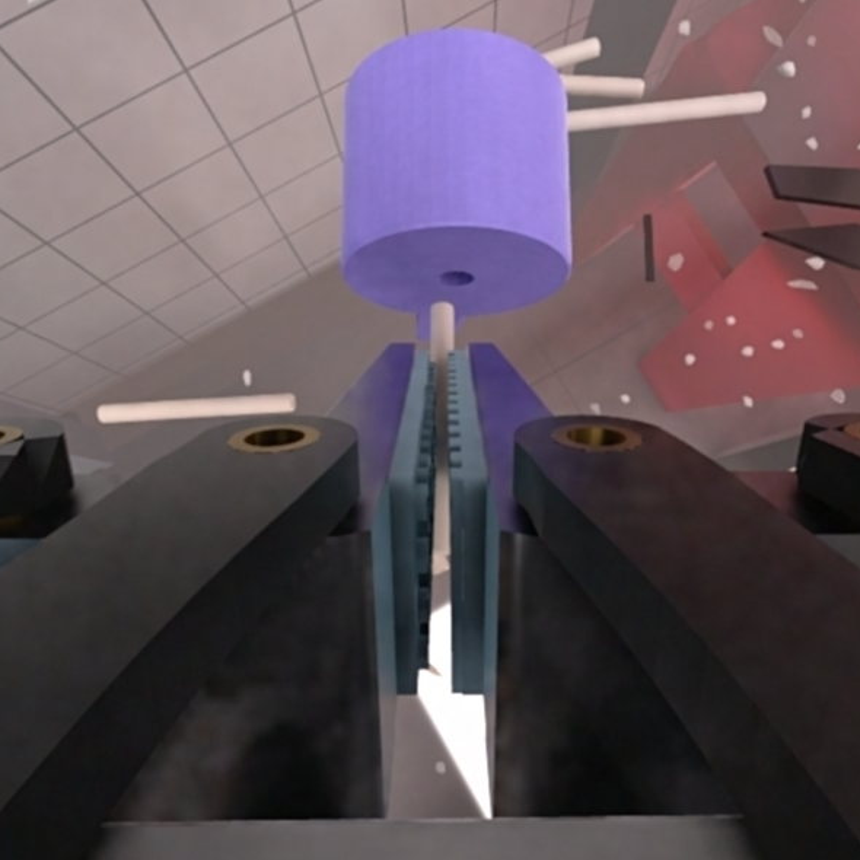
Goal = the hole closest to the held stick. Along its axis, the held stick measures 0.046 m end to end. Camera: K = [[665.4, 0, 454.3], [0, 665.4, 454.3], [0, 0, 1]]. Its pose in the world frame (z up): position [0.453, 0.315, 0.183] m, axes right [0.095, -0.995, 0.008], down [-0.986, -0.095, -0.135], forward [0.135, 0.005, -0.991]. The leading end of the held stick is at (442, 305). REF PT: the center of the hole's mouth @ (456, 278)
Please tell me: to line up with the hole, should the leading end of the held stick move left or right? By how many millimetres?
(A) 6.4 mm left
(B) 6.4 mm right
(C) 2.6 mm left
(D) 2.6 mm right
D
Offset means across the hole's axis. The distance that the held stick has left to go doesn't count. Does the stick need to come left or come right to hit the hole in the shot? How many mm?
Right, 2.6 mm
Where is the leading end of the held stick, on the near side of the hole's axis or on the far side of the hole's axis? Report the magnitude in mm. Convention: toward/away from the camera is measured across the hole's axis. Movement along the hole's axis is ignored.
0.0 mm
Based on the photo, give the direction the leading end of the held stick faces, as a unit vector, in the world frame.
[0.99, 0.10, -0.08]
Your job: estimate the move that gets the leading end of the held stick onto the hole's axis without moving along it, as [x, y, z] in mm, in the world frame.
[0.3, -2.6, 0.0]
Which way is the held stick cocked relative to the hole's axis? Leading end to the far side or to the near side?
far side
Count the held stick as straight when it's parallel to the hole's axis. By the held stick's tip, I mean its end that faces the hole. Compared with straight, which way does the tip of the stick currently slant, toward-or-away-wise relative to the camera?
Away from the camera
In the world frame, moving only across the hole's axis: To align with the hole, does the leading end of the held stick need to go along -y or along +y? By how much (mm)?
-y, 2.6 mm
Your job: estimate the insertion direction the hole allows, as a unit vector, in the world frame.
[1.00, 0.10, 0.00]
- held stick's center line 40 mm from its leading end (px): (442, 519)
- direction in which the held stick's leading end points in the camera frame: [-0.01, -0.98, 0.22]
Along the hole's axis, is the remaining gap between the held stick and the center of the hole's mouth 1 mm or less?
no
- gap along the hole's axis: 5.1 mm
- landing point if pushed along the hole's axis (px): (442, 278)
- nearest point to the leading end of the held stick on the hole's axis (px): (456, 305)
